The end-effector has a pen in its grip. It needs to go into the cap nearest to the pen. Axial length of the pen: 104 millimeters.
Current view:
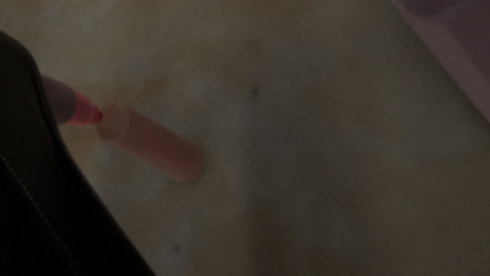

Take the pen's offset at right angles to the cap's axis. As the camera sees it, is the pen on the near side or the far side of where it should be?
the far side
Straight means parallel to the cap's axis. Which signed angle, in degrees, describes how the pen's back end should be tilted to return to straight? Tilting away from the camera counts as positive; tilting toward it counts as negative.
+18.3°
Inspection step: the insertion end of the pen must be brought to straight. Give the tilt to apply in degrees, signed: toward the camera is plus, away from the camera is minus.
18.3°
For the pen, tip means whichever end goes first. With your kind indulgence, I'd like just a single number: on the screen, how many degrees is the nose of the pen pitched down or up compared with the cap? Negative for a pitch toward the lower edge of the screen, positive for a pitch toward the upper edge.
+4.5°
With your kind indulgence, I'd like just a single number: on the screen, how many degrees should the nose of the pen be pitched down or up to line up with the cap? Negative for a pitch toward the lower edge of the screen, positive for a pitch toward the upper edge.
-4.5°
